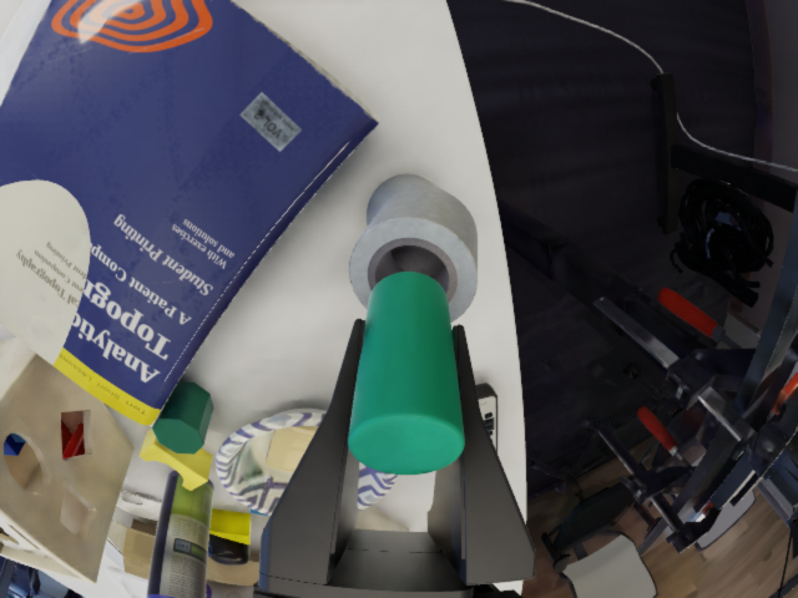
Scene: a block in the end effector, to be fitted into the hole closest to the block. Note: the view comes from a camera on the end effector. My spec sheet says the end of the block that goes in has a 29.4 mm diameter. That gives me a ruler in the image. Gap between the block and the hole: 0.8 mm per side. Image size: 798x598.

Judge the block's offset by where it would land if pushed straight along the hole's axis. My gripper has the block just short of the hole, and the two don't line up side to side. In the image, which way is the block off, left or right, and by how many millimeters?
Right, 1.5 mm
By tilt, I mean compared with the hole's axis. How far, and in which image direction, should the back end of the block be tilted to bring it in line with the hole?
9° to the left
